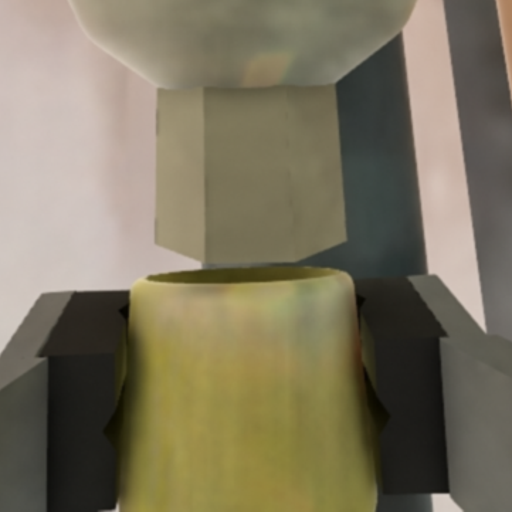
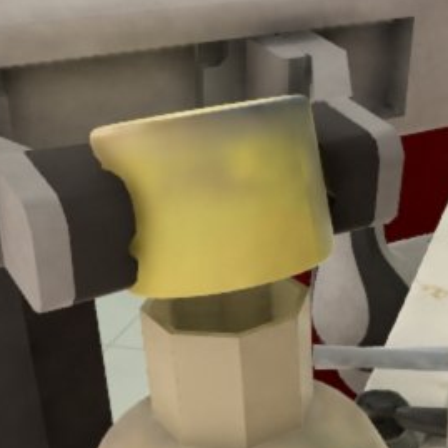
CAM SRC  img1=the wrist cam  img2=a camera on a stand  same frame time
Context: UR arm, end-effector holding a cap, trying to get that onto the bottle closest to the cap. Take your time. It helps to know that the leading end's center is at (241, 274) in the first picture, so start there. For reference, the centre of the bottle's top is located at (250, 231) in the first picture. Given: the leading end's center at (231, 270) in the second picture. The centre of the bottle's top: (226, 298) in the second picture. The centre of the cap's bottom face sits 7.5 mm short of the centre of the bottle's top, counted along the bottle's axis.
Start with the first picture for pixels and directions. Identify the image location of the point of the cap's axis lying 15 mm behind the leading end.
(245, 400)
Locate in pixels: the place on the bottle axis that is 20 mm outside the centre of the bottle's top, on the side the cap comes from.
(255, 389)
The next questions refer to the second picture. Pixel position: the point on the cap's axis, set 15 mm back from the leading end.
(212, 176)
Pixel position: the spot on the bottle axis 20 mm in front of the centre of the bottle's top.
(217, 184)
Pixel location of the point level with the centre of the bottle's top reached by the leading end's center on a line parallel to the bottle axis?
(234, 312)
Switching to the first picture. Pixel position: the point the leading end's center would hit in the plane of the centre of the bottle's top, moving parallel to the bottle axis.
(240, 221)
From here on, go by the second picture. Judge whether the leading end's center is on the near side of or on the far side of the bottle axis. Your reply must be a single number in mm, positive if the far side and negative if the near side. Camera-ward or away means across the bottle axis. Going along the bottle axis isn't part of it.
-5.5
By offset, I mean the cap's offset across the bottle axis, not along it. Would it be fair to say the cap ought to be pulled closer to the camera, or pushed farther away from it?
pushed
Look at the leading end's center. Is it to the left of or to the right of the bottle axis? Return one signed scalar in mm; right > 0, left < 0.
+1.1
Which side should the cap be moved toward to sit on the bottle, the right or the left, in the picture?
left
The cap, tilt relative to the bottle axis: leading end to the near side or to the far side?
Near side
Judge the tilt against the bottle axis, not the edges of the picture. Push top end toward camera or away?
toward
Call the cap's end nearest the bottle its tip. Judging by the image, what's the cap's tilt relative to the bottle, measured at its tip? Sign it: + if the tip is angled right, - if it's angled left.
7°
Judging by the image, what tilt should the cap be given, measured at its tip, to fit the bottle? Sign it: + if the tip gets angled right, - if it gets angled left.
-7°
